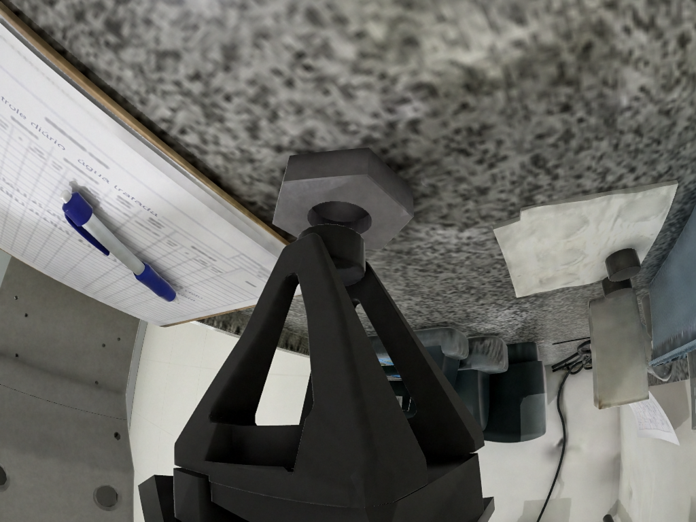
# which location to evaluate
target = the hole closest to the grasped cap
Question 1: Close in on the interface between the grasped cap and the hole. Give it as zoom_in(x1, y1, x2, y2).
zoom_in(250, 150, 410, 310)
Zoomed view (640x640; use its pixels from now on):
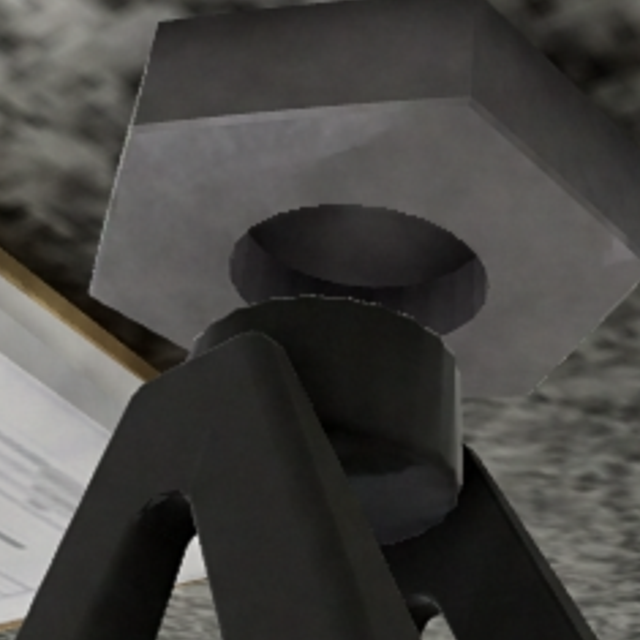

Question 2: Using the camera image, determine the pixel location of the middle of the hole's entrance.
[358, 281]

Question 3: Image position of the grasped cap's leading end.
[323, 369]

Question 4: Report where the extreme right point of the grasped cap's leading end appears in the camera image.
[459, 377]

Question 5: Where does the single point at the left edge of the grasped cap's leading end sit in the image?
[186, 361]

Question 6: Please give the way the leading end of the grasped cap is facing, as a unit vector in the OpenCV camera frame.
[0.02, -0.87, 0.48]

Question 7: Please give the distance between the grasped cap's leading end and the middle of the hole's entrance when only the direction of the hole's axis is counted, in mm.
15.2 mm

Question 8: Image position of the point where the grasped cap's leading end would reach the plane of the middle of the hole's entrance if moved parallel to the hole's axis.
[337, 234]

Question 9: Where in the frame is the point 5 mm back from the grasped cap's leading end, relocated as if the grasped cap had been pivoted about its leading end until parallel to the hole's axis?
[318, 417]

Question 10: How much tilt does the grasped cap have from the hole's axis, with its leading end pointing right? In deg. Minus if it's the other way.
-3

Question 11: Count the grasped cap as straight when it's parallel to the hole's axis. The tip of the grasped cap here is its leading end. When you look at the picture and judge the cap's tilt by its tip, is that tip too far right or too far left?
The tip is too far left.

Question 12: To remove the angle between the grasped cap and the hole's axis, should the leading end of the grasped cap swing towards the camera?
yes

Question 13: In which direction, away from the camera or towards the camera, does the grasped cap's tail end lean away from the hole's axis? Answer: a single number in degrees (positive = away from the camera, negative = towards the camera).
-3

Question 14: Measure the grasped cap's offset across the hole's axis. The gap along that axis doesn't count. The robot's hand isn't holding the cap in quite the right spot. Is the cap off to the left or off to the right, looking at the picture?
It's off to the left.

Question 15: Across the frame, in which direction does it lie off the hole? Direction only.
left

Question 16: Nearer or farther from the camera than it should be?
nearer

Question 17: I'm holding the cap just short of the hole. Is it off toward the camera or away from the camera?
It's off toward the camera.
